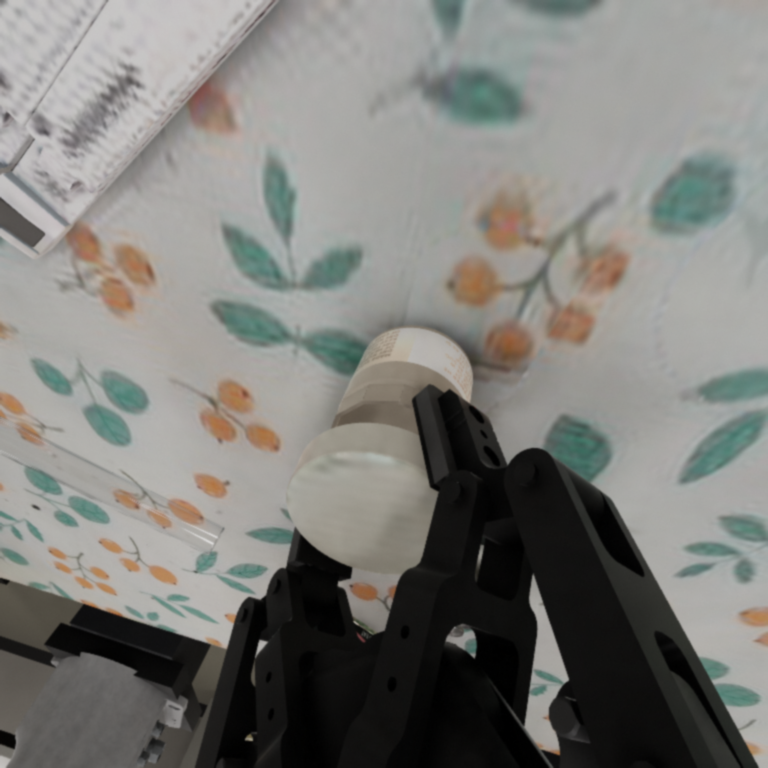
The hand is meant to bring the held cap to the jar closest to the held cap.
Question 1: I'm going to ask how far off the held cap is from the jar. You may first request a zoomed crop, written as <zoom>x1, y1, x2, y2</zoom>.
<zoom>200, 270, 490, 560</zoom>
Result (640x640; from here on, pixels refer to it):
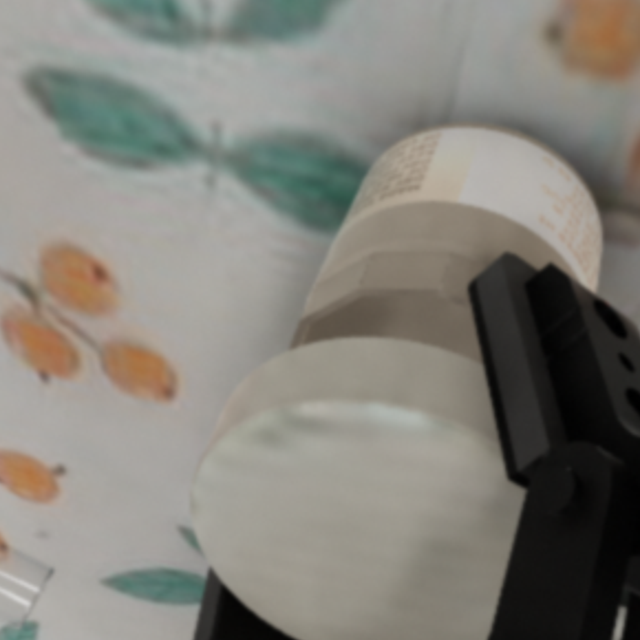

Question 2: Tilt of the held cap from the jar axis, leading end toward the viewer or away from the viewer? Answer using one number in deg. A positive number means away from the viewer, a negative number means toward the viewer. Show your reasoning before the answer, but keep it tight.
Leading end at (397, 483)
10 mm back along its center line: (383, 537)
If it were straight, that would be at (380, 539)
The difference has a component of 2.8 px toward the viewer
At about 4.25 px/mm, that's 2.8 / 4.25 = 0.7 mm
Its tail end leans asin(0.7 / 10) = 4° that way, so its leading end points away from the viewer
Final answer: 4

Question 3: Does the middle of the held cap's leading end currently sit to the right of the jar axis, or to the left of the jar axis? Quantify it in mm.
left, 0.5 mm

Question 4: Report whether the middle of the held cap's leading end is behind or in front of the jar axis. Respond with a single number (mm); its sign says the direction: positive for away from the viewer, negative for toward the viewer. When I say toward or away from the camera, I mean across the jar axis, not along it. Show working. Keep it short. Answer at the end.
Leading end at (397, 483), jar at (425, 403)
Gap along the axis ≈ 18.2 mm
Pushed straight on, it lands at (424, 394)
Its miss has a component of 8.1 px toward the viewer
Scale that way ≈ 4.24 px/mm
Offset = 8.1 / 4.24 = 1.9 mm
Final answer: -1.9

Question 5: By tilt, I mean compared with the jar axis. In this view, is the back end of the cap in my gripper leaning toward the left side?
No

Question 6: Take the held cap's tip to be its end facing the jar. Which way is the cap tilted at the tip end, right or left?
Left

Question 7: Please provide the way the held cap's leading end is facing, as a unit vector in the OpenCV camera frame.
[0.19, -0.56, 0.81]

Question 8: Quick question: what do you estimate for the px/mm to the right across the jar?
6.2
